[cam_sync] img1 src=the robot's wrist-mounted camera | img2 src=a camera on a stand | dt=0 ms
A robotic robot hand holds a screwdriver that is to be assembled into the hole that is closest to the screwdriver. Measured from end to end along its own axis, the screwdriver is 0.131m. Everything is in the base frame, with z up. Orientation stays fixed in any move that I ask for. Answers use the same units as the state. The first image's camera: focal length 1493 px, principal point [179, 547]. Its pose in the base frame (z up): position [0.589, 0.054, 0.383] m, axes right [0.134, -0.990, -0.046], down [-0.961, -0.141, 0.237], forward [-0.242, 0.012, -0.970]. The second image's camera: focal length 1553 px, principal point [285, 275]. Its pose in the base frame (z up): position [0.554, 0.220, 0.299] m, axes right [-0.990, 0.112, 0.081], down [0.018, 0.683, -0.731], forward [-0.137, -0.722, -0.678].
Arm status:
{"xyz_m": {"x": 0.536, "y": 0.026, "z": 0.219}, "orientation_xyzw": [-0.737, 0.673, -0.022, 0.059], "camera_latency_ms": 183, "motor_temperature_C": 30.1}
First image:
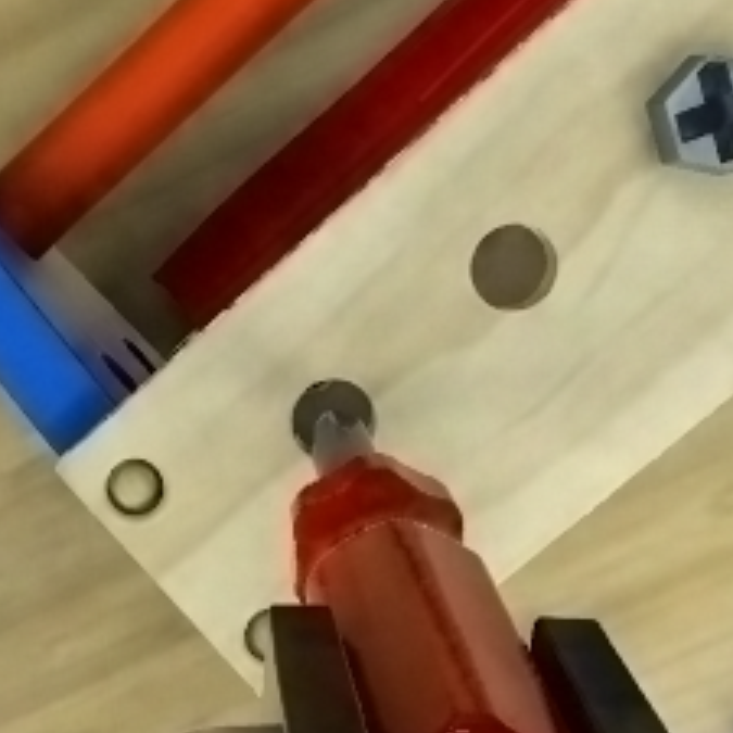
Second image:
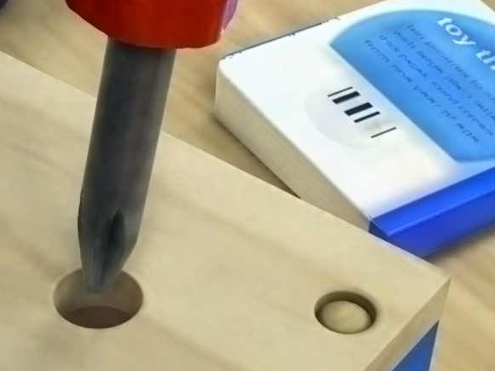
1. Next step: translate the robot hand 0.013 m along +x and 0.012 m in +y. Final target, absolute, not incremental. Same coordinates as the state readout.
{"x": 0.549, "y": 0.038, "z": 0.219}

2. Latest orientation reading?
[-0.737, 0.673, -0.022, 0.059]
